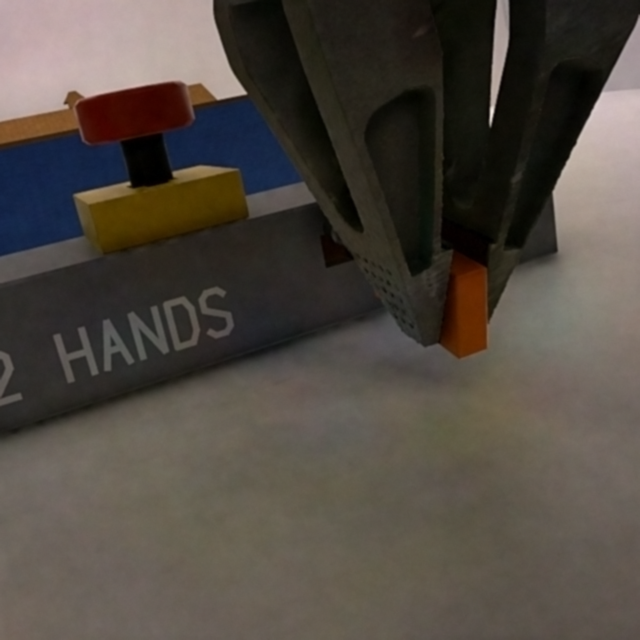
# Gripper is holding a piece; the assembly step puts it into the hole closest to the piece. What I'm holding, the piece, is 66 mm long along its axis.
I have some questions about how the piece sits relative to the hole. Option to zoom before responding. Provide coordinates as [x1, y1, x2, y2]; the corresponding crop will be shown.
[240, 130, 410, 300]
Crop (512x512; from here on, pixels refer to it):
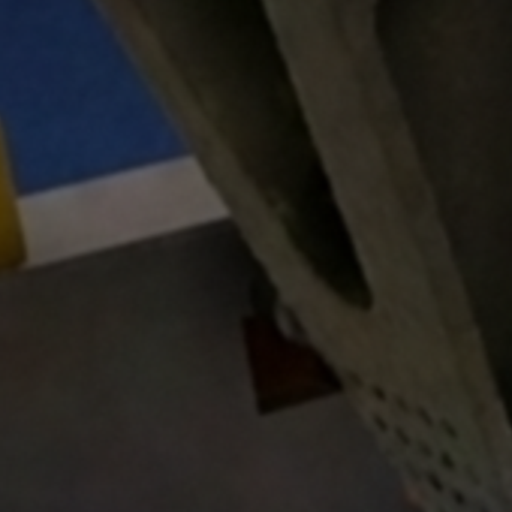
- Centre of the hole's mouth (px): [294, 355]
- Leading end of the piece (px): [286, 283]
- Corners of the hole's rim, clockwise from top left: [239, 319], [330, 293], [347, 390], [258, 416]
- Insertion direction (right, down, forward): [-0.40, -0.22, 0.89]
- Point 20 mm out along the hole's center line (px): [392, 386]
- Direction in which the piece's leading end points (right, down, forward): [-0.41, -0.39, 0.82]
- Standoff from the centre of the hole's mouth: 1 mm
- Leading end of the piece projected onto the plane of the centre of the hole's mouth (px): [281, 282]
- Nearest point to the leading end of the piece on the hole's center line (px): [299, 356]
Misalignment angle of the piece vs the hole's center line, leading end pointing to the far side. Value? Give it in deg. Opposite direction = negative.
-4
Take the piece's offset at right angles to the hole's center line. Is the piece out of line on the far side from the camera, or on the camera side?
On the camera side, 3 mm.
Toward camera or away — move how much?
3 mm away from the camera.
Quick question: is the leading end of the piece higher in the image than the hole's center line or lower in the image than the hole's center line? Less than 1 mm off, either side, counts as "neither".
Higher
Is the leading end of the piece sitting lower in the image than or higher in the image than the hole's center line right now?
Higher
